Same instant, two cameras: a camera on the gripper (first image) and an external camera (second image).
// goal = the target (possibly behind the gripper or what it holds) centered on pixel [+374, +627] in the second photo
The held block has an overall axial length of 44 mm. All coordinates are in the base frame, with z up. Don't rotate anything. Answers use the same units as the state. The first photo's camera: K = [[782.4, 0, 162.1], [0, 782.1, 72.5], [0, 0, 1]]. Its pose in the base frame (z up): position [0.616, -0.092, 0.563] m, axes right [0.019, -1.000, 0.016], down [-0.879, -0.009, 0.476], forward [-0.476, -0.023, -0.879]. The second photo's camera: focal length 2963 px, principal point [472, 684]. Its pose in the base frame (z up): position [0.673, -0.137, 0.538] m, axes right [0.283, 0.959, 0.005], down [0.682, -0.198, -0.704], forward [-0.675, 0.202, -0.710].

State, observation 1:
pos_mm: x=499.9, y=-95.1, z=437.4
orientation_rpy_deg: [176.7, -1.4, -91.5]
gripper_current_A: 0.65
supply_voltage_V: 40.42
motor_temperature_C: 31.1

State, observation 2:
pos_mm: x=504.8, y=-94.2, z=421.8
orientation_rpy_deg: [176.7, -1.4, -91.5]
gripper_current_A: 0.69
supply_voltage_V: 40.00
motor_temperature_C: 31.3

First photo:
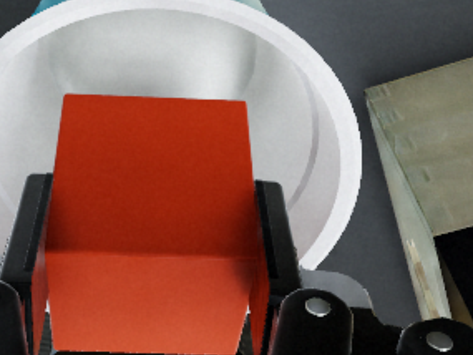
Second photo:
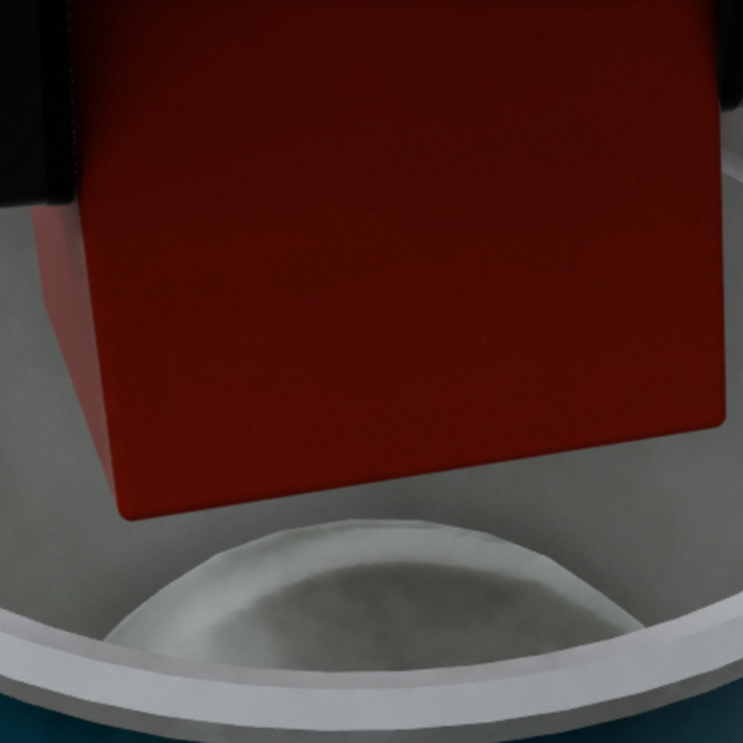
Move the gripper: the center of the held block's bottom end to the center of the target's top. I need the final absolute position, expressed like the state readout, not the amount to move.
x=506.4, y=-94.4, z=395.6

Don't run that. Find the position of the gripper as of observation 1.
x=499.9, y=-95.1, z=437.4

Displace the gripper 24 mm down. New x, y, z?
x=504.8, y=-94.2, z=397.8
